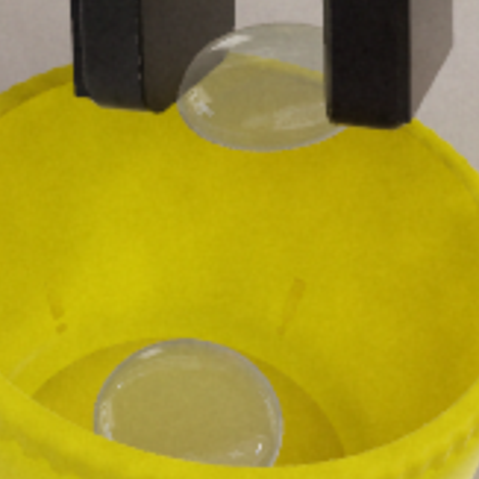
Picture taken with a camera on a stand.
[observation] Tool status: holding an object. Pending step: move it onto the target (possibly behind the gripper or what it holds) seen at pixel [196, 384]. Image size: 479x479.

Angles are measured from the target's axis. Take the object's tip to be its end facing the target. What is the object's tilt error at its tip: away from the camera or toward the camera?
The tip is off by 8° toward the camera.

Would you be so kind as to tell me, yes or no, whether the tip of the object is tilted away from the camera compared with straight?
No

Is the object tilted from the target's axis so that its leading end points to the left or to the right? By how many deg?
right, 13 degrees

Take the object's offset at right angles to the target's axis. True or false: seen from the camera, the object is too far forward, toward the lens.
False

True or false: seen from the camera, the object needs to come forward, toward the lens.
True
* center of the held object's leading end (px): (275, 110)
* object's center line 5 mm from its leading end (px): (273, 62)
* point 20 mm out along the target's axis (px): (227, 232)
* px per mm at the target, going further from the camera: 7.7
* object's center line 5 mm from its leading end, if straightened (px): (285, 67)
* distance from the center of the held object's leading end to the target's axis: 3.7 mm
